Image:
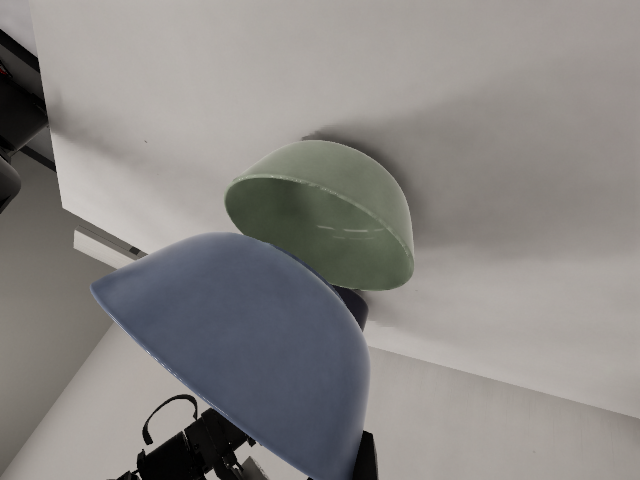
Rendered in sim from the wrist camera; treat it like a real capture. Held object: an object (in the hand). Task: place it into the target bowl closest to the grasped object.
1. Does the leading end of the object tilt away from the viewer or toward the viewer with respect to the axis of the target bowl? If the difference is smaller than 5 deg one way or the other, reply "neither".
neither

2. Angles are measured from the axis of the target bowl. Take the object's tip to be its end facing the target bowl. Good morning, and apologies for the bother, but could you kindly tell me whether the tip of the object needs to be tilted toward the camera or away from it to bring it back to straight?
Toward

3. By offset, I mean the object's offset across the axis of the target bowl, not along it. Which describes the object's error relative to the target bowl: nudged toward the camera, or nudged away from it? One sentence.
It's nudged toward the camera.

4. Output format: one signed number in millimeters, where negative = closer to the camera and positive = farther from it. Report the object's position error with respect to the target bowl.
-21

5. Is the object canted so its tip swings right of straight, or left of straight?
Right

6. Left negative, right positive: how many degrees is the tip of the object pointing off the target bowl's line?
13°

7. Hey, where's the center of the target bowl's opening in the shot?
x=312, y=246

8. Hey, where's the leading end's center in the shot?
x=296, y=284

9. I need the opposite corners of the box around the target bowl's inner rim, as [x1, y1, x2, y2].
[226, 178, 410, 290]

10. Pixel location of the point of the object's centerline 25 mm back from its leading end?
x=267, y=321

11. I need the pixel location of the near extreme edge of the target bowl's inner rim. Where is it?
x=335, y=196

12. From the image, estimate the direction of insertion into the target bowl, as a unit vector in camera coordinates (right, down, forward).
[0.37, -0.83, 0.43]

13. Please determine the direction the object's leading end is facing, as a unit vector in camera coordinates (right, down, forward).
[0.55, -0.69, 0.47]

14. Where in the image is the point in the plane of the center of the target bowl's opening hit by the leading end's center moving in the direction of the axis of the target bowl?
x=318, y=234
